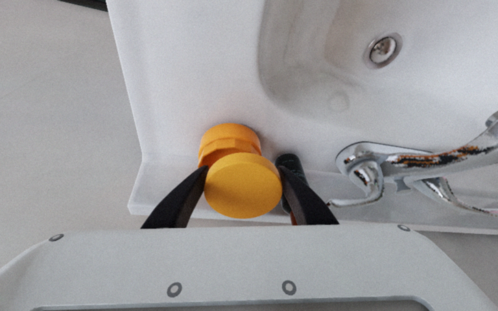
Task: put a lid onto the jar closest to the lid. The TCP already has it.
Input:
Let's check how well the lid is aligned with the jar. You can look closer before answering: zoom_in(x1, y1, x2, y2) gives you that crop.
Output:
zoom_in(160, 90, 310, 240)
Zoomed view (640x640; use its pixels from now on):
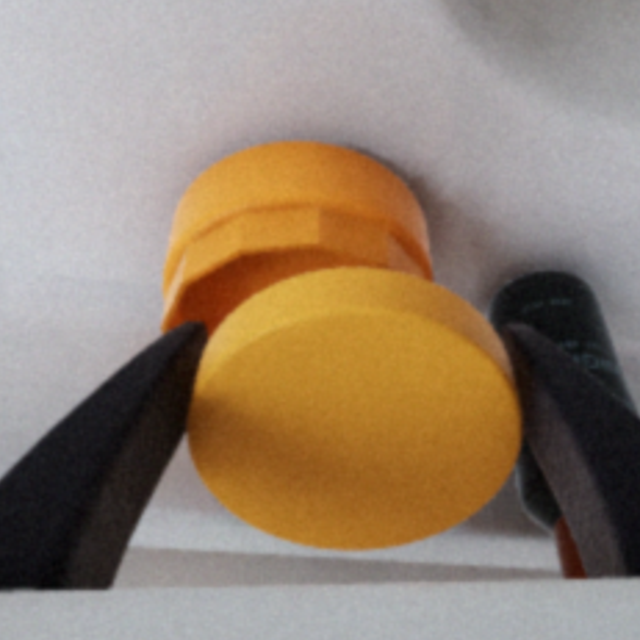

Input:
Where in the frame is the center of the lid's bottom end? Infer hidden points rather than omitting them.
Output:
x=355, y=395

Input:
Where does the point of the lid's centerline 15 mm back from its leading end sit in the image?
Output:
x=356, y=441

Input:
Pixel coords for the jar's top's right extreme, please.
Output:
x=431, y=340

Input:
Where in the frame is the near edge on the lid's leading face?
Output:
x=360, y=264

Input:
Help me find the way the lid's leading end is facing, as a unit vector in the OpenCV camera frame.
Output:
[-0.03, -0.56, 0.83]

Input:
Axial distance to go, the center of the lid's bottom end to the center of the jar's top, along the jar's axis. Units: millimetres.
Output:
17 mm

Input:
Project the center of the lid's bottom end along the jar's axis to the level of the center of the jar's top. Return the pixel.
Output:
x=353, y=340

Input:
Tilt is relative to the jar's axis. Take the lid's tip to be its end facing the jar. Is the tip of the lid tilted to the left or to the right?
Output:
The tip is tilted to the right.

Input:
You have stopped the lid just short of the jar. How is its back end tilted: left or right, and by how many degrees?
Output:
Left, 2°

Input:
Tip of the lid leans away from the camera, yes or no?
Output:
Yes

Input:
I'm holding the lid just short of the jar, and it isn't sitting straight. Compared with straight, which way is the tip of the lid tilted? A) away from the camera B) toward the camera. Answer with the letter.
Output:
A

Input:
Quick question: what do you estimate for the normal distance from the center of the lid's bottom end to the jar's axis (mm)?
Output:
14 mm
